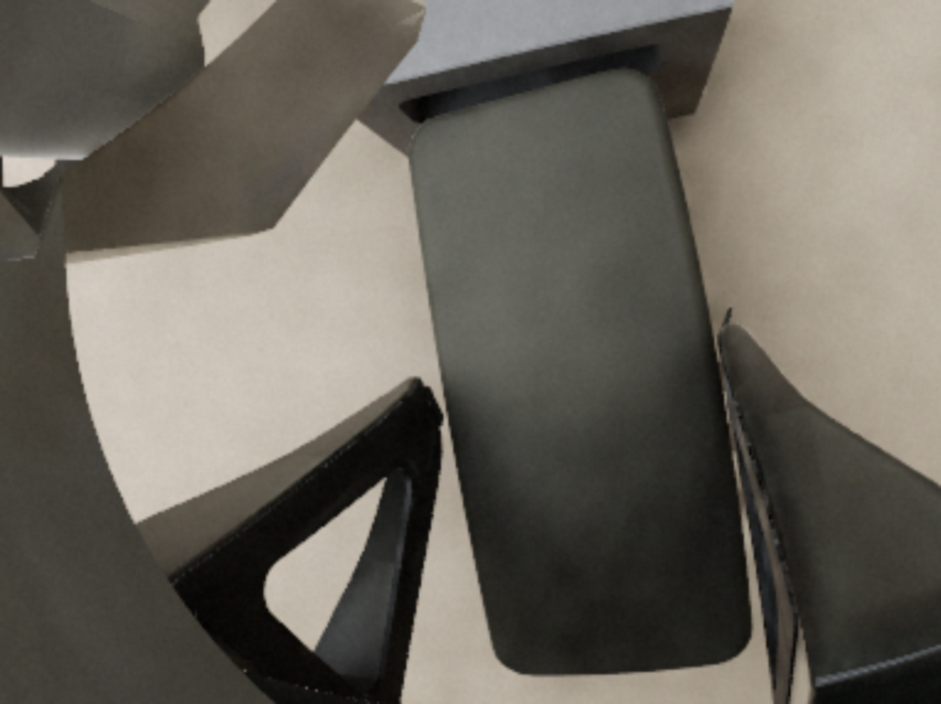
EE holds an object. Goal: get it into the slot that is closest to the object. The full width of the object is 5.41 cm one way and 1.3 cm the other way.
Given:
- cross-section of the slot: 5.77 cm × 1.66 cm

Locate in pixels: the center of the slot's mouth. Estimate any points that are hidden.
(533, 85)

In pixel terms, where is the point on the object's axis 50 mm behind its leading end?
(571, 337)

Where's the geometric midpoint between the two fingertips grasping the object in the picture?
(571, 380)

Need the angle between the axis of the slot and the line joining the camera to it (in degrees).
69°

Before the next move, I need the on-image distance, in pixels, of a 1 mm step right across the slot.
4.7

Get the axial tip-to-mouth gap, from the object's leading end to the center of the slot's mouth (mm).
3.2 mm

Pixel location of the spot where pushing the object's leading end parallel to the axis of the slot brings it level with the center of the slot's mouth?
(525, 84)

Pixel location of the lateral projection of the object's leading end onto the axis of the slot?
(536, 99)

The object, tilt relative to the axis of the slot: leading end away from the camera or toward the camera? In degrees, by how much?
toward, 1°

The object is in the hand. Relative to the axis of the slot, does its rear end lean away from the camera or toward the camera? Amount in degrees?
away, 1°

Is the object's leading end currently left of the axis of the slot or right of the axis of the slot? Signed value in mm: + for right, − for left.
-1.7

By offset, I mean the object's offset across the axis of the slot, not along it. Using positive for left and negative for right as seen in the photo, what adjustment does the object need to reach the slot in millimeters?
-1.7 mm

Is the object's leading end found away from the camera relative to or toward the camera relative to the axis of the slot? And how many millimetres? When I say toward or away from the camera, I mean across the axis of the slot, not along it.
toward, 2.0 mm

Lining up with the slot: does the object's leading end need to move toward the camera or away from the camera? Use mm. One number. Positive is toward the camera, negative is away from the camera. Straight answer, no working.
-2.0

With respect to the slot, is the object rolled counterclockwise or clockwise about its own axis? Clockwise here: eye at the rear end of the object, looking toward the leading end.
counterclockwise

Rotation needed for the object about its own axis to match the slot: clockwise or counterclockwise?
clockwise
